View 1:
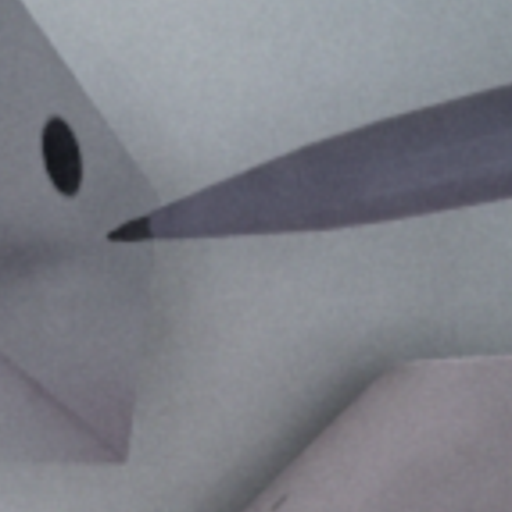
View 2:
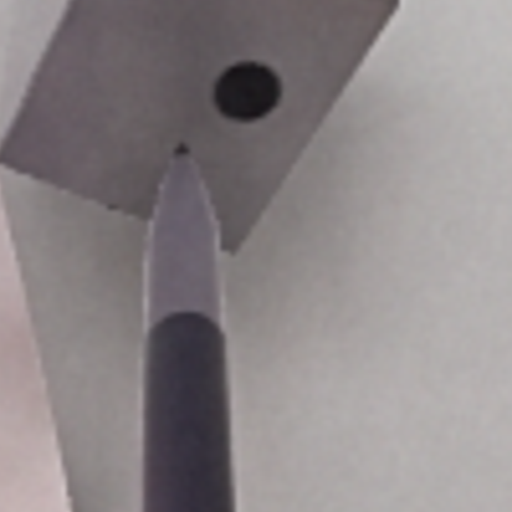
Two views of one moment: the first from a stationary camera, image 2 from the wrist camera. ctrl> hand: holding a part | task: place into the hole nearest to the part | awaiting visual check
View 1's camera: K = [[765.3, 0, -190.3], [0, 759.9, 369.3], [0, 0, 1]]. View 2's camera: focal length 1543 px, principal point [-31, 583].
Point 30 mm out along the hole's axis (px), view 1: [459, 37]
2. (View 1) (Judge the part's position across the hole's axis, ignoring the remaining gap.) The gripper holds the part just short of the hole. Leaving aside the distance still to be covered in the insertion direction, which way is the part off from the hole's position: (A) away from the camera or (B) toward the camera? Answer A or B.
A
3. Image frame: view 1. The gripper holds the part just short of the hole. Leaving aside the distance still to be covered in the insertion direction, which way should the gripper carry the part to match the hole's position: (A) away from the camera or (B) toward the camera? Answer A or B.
B
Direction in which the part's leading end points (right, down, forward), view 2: [0.09, -0.70, 0.71]
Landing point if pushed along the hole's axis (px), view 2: [181, 139]
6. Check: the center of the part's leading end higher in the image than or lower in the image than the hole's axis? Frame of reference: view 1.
Lower
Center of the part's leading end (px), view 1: [108, 236]
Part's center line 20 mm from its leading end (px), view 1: [334, 184]
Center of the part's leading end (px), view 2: [181, 144]
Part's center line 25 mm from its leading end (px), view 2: [182, 257]
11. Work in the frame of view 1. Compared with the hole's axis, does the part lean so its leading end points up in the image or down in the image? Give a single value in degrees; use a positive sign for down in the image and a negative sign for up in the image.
1
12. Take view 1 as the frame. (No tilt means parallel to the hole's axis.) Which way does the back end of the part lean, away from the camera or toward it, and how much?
Toward the camera, 5 degrees.
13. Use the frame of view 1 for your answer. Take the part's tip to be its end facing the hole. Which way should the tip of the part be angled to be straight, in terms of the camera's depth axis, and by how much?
Toward the camera, 5°
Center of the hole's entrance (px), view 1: [62, 156]
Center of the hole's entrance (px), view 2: [247, 92]
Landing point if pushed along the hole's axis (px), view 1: [97, 239]
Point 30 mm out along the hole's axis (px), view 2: [254, 249]
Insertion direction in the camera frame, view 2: [0.09, -0.76, 0.64]
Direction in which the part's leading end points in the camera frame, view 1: [-0.62, 0.08, 0.78]
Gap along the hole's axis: 1 mm
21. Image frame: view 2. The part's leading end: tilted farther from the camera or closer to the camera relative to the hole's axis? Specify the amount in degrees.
5 degrees farther
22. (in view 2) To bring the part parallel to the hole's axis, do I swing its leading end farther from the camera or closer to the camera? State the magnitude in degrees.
5 degrees closer
